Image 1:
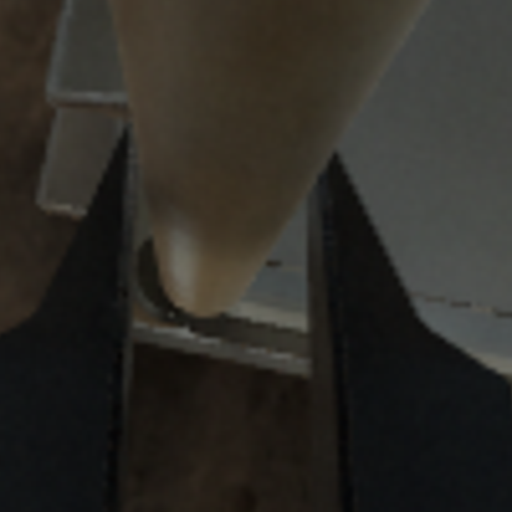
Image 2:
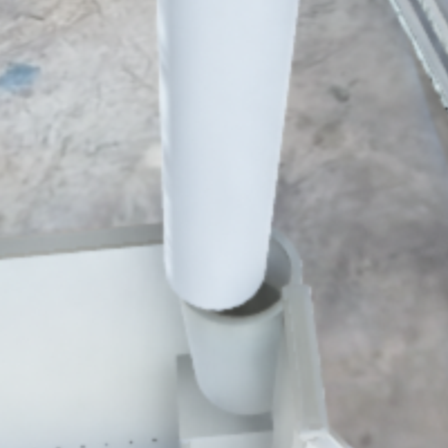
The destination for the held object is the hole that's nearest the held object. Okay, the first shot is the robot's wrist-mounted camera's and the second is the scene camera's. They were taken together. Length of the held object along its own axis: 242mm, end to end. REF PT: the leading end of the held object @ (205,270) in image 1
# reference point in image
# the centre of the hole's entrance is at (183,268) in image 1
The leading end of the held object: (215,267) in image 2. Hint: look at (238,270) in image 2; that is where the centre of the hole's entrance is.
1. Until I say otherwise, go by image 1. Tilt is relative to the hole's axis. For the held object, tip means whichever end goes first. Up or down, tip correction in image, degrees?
Up 2°
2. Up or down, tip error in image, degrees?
Down 2°
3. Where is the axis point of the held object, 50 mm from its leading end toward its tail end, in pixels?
(211,240)
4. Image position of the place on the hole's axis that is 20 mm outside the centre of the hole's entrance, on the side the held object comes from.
(196,262)
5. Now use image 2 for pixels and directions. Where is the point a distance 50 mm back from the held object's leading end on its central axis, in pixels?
(227,11)
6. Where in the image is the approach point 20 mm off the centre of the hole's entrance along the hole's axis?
(230,188)
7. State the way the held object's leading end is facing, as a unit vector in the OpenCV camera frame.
[-0.04, 0.55, 0.83]
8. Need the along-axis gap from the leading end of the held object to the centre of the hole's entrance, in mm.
2 mm
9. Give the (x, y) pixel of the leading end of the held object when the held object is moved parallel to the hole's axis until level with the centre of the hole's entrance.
(216,274)
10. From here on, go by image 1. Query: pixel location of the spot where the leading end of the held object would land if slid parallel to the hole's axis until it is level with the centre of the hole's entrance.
(204,270)
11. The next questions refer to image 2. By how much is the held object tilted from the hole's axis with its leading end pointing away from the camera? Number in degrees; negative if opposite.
1
